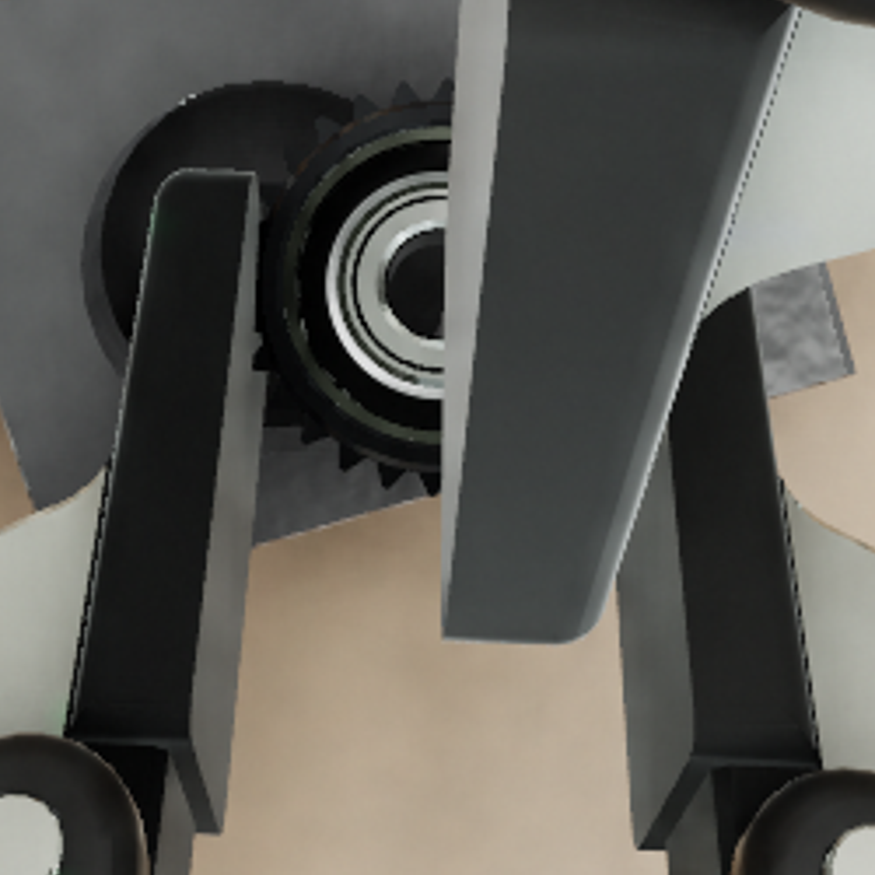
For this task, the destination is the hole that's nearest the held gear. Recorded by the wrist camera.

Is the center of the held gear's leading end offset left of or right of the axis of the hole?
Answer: right
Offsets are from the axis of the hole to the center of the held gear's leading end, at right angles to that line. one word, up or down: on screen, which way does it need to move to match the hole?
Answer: up
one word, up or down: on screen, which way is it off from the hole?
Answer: down
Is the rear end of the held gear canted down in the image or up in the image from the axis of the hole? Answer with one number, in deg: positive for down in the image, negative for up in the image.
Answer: -14.2
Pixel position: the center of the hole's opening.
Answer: x=268, y=270
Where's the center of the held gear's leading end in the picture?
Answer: x=436, y=293
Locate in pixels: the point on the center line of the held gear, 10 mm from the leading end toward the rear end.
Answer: x=439, y=285
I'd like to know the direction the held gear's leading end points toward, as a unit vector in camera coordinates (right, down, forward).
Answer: [0.03, 0.12, 0.99]
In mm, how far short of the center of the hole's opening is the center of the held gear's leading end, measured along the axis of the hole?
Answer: Can't tell exactly when looking along the axis: roughly 1 to 14 mm. A look from the side would settle it.
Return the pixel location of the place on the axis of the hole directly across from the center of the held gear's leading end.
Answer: x=263, y=280
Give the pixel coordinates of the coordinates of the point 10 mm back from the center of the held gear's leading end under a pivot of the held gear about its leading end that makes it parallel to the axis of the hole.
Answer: x=439, y=320
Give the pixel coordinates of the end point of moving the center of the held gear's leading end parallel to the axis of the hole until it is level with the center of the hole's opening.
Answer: x=435, y=282
